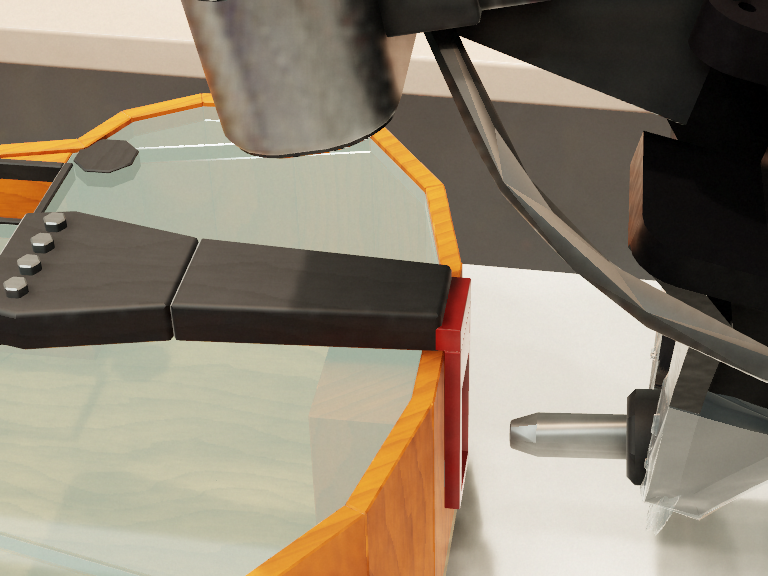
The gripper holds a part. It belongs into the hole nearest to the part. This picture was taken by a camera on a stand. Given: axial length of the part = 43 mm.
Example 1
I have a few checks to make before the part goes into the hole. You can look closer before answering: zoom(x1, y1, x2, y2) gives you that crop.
zoom(360, 230, 670, 540)
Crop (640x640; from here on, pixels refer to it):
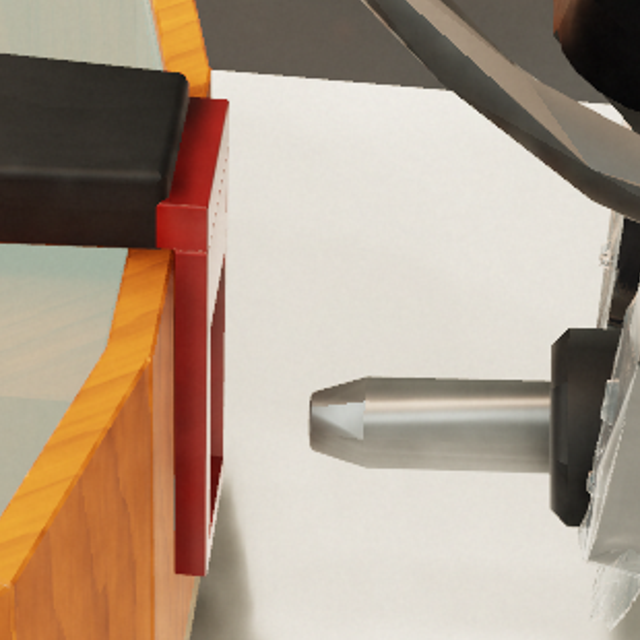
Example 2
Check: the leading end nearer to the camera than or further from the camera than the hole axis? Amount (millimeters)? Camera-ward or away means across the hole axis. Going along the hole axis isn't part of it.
Unclear from this view: somewhere between 15.0 mm nearer and 4.0 mm nearer. I'd look again from closer, or from another side.
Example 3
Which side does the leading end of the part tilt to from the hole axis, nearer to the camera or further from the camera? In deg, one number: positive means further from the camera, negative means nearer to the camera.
+2.6
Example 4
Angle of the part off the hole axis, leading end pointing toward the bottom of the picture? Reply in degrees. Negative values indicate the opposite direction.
+3.4
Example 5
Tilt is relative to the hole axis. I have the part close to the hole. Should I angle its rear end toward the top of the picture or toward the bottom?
Bottom
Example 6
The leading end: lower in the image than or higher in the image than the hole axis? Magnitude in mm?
Lower, 1.7 mm
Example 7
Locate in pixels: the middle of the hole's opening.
(216, 394)
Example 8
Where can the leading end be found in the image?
(310, 421)
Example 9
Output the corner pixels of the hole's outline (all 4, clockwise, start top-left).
(223, 254), (220, 456), (208, 530), (211, 327)
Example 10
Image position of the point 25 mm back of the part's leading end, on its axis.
(597, 429)
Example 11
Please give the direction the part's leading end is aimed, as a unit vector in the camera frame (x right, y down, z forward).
[-0.99, -0.01, 0.17]
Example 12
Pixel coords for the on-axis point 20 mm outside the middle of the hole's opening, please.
(435, 413)
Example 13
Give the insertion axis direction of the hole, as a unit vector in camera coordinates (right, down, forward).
[-0.99, -0.07, 0.13]
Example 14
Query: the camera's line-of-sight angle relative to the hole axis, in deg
85.8 degrees
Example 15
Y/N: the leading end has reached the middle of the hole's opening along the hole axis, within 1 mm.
No
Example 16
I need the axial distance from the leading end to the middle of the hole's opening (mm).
9.1 mm
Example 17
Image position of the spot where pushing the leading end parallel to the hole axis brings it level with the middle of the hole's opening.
(208, 412)
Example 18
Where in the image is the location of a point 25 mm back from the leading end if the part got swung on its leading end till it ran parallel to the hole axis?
(596, 446)
